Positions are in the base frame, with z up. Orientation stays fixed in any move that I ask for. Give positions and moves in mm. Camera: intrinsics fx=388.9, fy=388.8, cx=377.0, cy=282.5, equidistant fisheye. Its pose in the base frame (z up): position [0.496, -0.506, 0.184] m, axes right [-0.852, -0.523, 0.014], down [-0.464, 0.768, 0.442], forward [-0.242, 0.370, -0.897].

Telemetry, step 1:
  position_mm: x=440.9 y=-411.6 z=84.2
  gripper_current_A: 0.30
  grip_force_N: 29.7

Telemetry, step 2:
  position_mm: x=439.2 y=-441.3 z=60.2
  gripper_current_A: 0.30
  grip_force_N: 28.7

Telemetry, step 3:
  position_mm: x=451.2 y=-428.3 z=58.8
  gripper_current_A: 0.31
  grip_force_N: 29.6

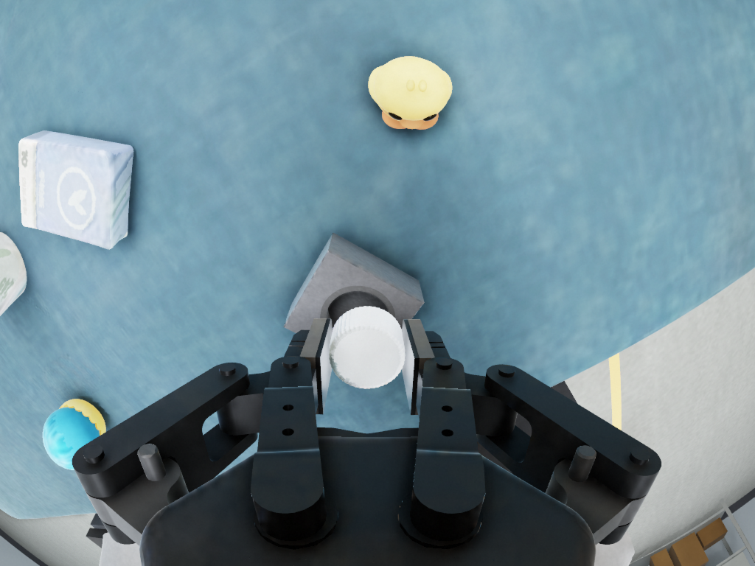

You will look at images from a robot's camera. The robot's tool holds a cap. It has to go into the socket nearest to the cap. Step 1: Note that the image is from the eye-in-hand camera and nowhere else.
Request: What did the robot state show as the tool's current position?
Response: x=451.2 y=-428.3 z=58.8
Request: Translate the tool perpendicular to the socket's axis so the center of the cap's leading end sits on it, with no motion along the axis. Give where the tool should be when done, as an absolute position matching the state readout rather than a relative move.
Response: x=452.0 y=-420.4 z=58.8
